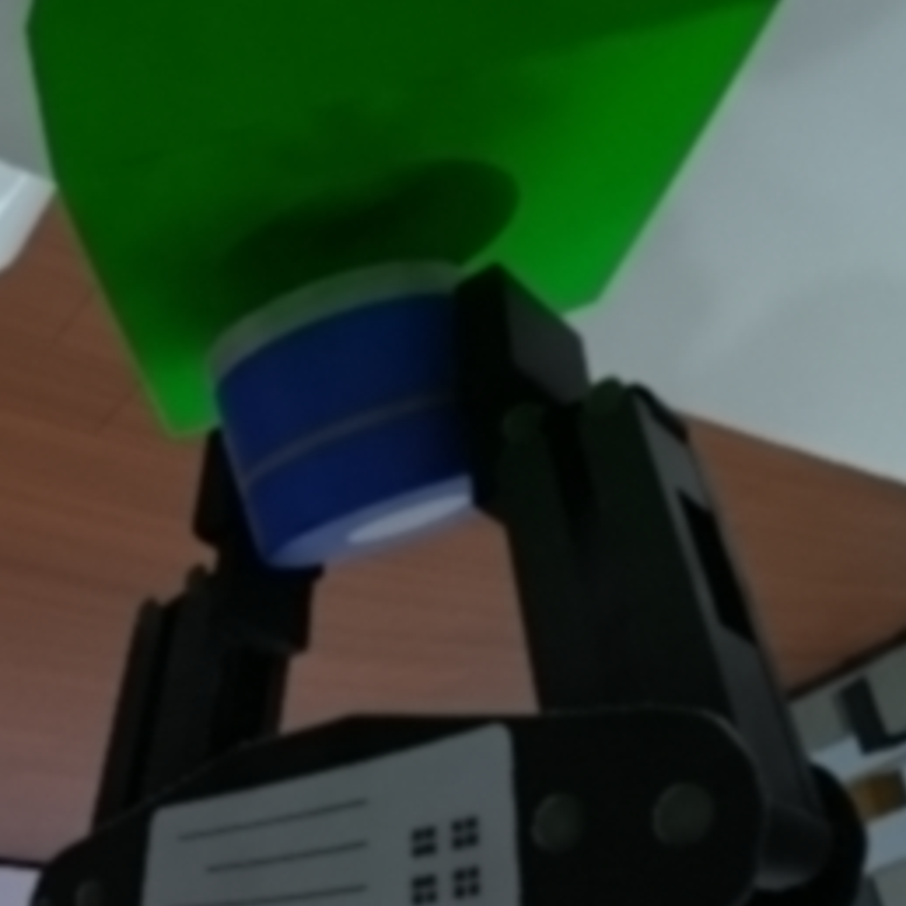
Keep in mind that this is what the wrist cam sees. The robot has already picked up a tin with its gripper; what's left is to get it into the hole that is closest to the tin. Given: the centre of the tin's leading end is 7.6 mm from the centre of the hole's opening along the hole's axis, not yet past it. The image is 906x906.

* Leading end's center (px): (341, 329)
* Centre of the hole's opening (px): (367, 252)
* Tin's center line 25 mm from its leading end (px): (403, 505)
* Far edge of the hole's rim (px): (383, 305)
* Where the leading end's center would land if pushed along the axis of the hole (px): (323, 280)
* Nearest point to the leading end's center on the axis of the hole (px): (386, 302)
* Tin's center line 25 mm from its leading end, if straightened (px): (406, 504)
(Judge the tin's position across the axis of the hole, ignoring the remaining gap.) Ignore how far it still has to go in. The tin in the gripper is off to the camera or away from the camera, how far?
Away from the camera, 3.8 mm.
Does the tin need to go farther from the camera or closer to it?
Closer to the camera, by 3.8 mm.
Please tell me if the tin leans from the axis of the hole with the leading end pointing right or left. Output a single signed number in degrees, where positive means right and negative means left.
+1
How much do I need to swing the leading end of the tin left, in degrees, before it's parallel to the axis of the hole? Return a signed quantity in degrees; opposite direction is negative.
+1
